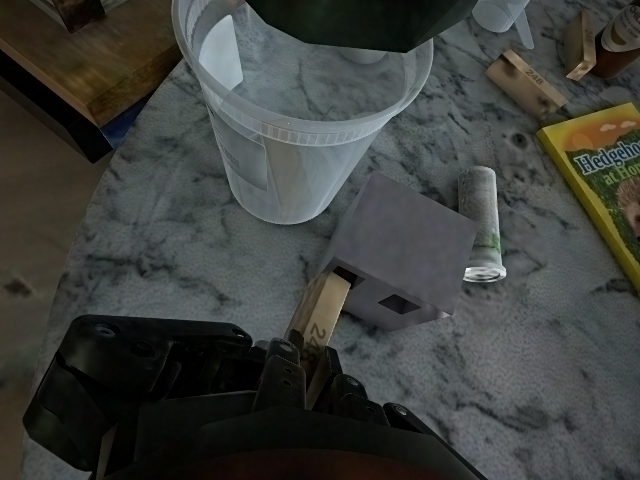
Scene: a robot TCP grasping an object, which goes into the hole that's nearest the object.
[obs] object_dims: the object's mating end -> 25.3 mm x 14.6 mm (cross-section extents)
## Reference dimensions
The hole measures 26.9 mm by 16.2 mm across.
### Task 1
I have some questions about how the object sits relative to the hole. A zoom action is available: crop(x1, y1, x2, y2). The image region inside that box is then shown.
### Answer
crop(270, 210, 410, 350)
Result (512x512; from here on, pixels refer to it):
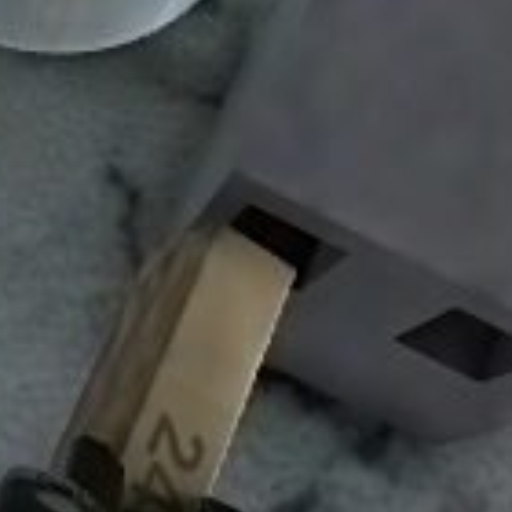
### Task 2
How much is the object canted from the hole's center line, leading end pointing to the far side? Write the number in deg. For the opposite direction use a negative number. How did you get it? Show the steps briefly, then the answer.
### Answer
If it were straight, the object would be seen about 72° from end-on
It's seen about 67° from end-on
Its back end leans 72 - 67 = 5° to the near side, so its leading end points to the far side
Final answer: 5
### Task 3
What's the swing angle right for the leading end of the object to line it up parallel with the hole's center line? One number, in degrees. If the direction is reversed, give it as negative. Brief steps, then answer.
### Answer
Leading end at [218, 260]
30 mm back along its center line: [137, 443]
If it were straight, that would be at [134, 446]
The difference has a component of 2.2 px right
At about 7.18 px/mm, that's 2.2 / 7.18 = 0.3 mm
Its back end leans asin(0.3 / 30) = 1° that way, so its leading end points left
Final answer: 1
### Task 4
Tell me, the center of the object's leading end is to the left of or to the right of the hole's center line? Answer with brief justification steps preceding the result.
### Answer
Leading end at [218, 260], hole at [275, 250]
Gap along the axis ≈ 5.3 mm
Pushed straight in, it lands at [232, 229]
Its miss has a component of 47.7 px left
Scale that way ≈ 6.65 px/mm
Offset = 47.7 / 6.65 = 7.2 mm
Final answer: left
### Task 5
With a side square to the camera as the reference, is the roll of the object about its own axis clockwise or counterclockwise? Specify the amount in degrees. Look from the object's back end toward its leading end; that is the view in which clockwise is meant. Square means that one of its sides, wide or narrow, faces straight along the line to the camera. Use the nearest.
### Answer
21° clockwise
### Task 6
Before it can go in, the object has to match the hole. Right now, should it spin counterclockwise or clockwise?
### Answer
counterclockwise
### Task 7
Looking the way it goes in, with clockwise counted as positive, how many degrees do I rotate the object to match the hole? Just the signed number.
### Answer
-15
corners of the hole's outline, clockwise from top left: [249, 202], [351, 253], [298, 292], [208, 247]
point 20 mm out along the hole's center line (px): [223, 370]
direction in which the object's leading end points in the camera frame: [0.39, -0.79, 0.48]
